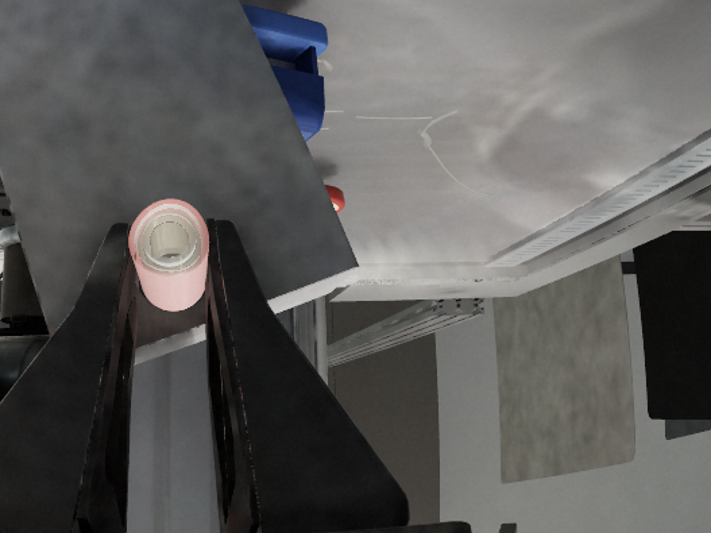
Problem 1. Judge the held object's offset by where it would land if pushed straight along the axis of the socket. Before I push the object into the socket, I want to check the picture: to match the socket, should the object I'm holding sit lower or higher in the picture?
higher
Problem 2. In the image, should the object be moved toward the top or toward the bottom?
Top
